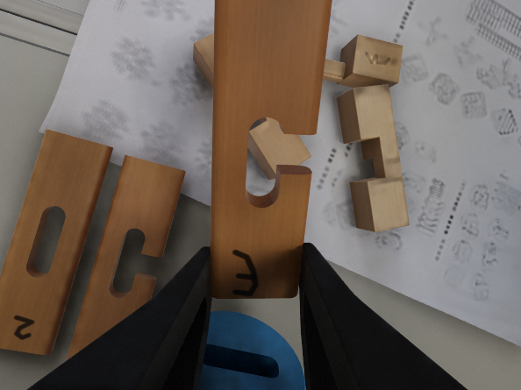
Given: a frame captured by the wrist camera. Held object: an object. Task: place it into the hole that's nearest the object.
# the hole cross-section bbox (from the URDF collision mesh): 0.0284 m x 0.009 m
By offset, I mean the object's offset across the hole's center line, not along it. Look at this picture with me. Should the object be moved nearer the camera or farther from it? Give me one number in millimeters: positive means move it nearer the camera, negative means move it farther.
-1.2 mm
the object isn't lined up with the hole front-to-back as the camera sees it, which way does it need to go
back, away from the camera
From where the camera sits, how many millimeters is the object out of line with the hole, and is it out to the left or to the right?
4.7 mm, to the left
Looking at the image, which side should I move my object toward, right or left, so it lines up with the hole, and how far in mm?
Right, 4.7 mm
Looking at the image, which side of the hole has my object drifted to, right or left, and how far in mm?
Left, 4.7 mm
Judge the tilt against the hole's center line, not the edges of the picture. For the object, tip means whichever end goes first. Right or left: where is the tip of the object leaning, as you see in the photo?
right
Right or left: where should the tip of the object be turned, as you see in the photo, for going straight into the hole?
left
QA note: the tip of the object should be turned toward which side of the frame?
Left
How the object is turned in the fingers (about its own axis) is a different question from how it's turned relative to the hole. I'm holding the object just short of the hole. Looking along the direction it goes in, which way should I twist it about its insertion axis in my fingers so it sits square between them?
Clockwise
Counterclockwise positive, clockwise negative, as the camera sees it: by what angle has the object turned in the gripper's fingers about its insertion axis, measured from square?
6°
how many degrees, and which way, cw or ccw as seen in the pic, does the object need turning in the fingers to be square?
6° cw
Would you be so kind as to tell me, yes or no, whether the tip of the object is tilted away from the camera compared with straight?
Yes
